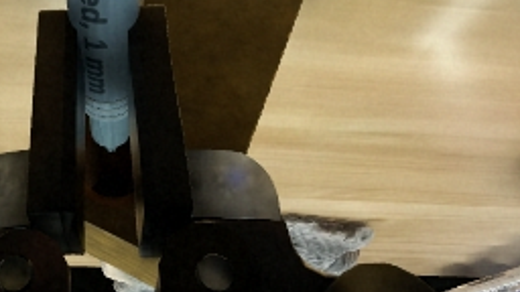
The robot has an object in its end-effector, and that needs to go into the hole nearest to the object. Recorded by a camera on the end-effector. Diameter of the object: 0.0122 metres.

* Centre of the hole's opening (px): (113, 164)
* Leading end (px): (111, 148)
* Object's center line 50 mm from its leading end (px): (103, 11)
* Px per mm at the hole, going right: 4.2
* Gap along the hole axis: 2.6 mm
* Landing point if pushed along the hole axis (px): (112, 152)
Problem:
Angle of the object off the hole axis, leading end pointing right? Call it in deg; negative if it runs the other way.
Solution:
0.0
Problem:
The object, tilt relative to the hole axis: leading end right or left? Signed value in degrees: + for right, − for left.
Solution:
0.0
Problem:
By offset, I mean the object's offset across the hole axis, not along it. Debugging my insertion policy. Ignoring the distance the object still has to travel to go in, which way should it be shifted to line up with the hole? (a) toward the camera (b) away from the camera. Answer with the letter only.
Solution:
a
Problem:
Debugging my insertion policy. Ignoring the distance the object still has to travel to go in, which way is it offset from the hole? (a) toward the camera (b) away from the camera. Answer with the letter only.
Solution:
b
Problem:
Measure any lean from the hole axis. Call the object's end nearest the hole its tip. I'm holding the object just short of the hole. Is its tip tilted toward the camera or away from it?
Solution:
Toward the camera.
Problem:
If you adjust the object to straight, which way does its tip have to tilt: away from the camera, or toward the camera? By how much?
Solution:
Away from the camera, 5.3 degrees
